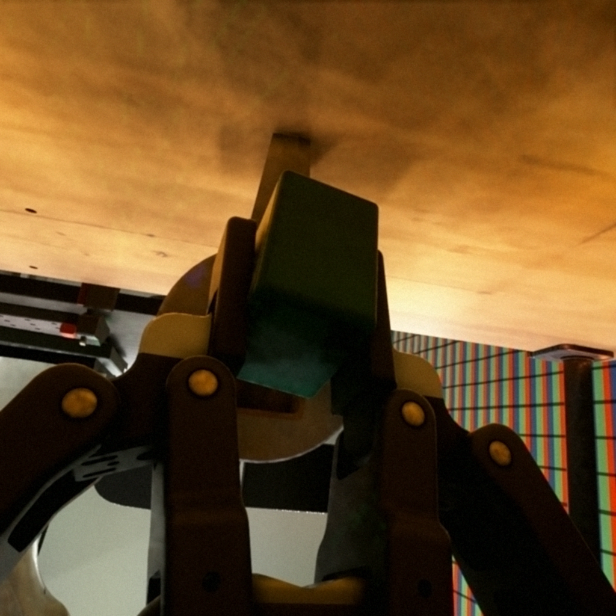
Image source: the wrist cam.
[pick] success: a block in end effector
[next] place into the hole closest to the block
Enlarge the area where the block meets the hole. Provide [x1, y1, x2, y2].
[160, 200, 430, 470]
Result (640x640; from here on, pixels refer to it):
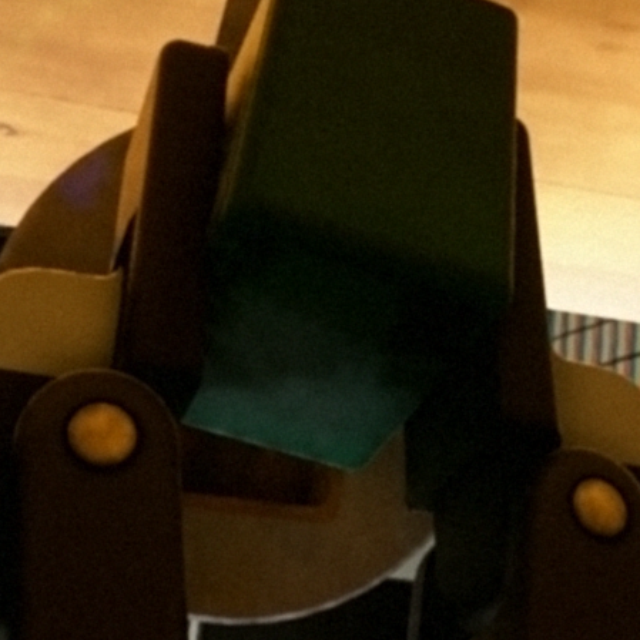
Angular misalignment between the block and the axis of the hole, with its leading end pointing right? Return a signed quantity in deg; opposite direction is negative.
-12
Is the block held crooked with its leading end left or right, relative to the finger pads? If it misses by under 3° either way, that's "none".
none
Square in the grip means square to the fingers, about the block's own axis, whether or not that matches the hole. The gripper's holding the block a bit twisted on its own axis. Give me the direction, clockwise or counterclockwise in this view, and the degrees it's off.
Clockwise, 7°
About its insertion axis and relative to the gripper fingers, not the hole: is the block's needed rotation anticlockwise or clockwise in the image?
anticlockwise
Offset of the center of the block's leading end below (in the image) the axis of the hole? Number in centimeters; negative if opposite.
-0.02
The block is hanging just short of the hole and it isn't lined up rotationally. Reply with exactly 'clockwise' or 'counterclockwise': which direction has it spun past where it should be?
clockwise
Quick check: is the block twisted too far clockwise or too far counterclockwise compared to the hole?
clockwise
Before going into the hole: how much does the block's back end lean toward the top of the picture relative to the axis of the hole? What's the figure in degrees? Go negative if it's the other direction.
21
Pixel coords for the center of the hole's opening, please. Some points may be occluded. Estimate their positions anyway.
(247, 350)
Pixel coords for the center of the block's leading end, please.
(276, 299)
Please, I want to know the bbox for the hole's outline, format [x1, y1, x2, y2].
[124, 198, 359, 508]
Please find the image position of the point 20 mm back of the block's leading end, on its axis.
(336, 196)
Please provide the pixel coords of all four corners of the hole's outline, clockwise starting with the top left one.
(168, 198), (359, 227), (329, 508), (124, 485)
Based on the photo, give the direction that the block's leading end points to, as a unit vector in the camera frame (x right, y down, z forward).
[-0.36, 0.55, 0.75]
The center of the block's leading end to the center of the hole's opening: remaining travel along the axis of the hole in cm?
Can't tell exactly from nearly end-on: about 2.50 to 4.30 cm. A side view would help.
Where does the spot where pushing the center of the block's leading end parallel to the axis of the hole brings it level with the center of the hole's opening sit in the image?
(249, 349)
